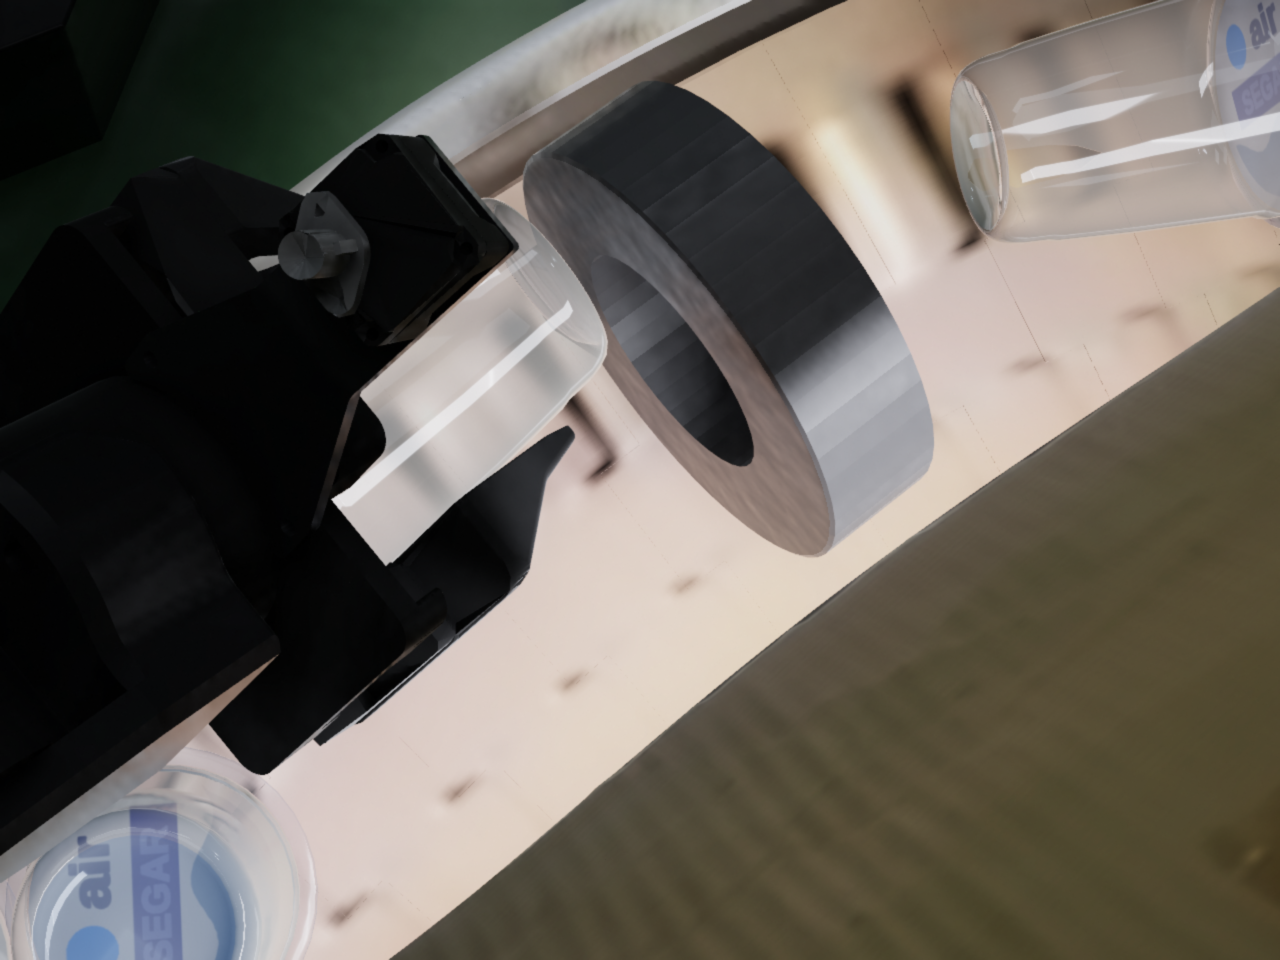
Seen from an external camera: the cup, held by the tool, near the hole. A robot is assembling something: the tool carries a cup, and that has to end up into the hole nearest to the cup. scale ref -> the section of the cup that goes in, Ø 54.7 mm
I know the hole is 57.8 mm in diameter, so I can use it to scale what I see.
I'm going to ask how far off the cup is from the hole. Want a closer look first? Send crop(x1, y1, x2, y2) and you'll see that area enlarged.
crop(310, 0, 940, 630)
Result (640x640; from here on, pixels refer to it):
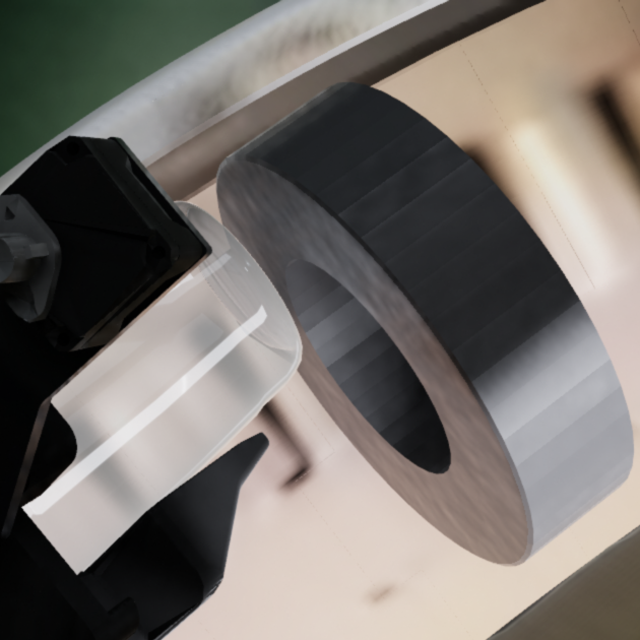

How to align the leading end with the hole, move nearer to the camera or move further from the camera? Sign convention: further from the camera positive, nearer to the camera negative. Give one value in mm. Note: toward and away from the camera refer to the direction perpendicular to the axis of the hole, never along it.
-21.0

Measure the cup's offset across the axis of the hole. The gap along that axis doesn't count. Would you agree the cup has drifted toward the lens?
No

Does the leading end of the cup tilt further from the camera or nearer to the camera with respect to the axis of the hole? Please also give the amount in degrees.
1° nearer

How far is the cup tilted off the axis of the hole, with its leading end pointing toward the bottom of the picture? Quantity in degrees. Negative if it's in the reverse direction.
-2

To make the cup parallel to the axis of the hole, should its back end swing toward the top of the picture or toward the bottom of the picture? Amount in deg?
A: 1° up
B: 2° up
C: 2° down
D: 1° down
B
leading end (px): [242, 279]
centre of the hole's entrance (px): [366, 368]
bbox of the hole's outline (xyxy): [285, 259, 450, 473]
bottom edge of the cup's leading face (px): [303, 358]
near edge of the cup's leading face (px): [259, 262]
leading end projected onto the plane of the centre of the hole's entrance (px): [262, 265]
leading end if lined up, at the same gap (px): [346, 383]
